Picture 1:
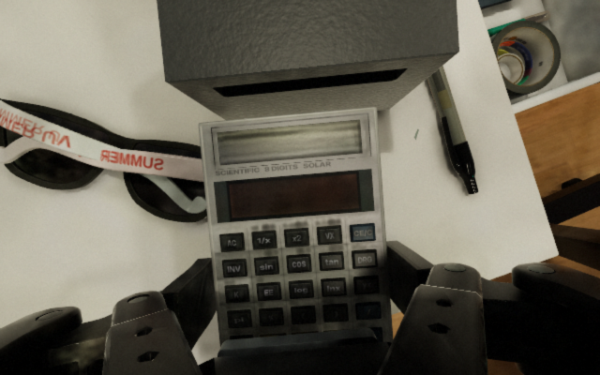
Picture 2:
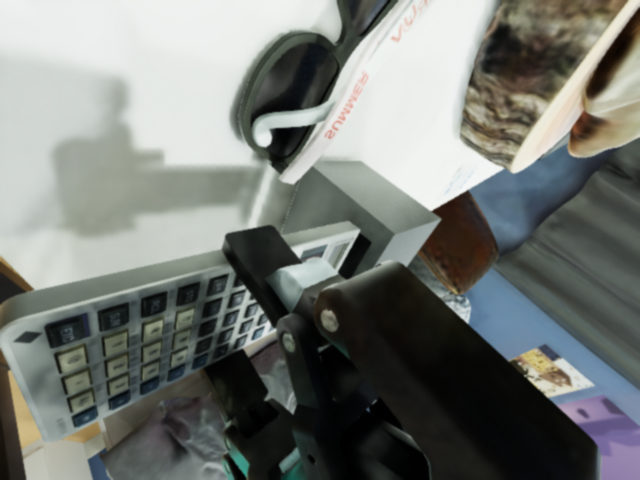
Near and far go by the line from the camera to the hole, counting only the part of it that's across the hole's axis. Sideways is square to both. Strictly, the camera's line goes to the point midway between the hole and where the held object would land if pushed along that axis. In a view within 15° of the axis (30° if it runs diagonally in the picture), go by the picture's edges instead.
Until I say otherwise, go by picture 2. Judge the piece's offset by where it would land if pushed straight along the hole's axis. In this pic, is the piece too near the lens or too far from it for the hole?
Too near
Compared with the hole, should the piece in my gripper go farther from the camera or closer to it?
It should go farther from the camera.
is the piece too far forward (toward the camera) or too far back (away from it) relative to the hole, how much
too far forward, 7.1 mm
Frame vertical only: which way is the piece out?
Toward the top
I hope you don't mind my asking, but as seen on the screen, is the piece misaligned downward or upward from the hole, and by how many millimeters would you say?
Upward, 7.2 mm
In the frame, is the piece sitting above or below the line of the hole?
Above
